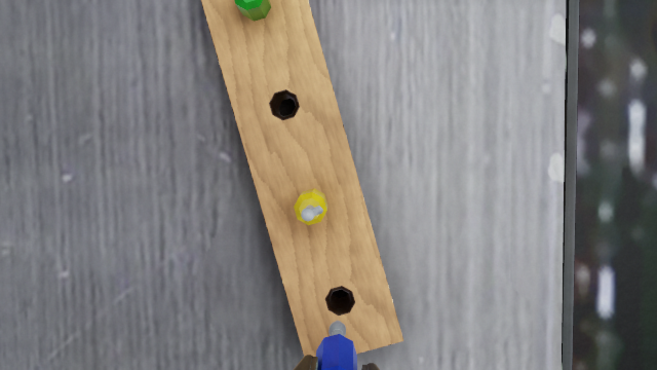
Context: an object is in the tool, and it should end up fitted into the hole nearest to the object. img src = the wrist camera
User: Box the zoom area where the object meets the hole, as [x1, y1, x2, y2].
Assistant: [260, 210, 420, 370]
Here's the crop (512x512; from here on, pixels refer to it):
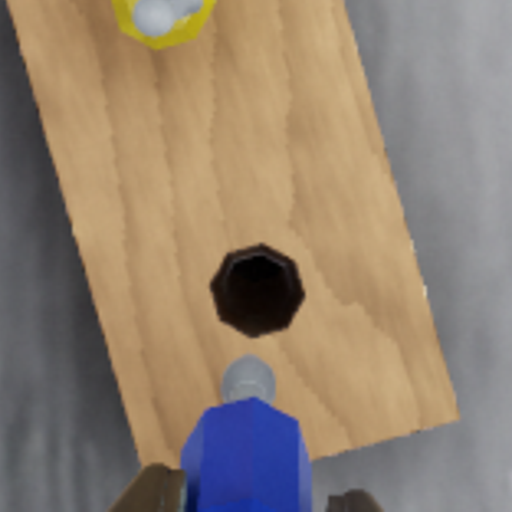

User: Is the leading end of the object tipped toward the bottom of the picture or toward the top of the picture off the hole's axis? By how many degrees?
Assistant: up, 8 degrees

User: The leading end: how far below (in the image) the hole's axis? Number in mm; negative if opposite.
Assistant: -2.1

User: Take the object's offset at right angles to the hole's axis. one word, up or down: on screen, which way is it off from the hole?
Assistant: up

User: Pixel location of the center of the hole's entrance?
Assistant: [257, 291]

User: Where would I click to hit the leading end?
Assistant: [249, 361]

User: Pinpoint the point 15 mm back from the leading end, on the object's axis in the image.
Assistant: [246, 443]

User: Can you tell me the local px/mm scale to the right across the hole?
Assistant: 10.1

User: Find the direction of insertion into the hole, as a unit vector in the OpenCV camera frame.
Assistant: [0.01, -0.06, 1.00]

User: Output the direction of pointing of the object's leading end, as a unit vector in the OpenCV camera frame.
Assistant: [0.03, -0.20, 0.98]

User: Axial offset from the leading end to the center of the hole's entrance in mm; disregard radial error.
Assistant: Unclear from nearly end-on: probably 24 to 45 mm. A side view would help.

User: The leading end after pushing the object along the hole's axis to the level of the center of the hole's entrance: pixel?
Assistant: [249, 270]
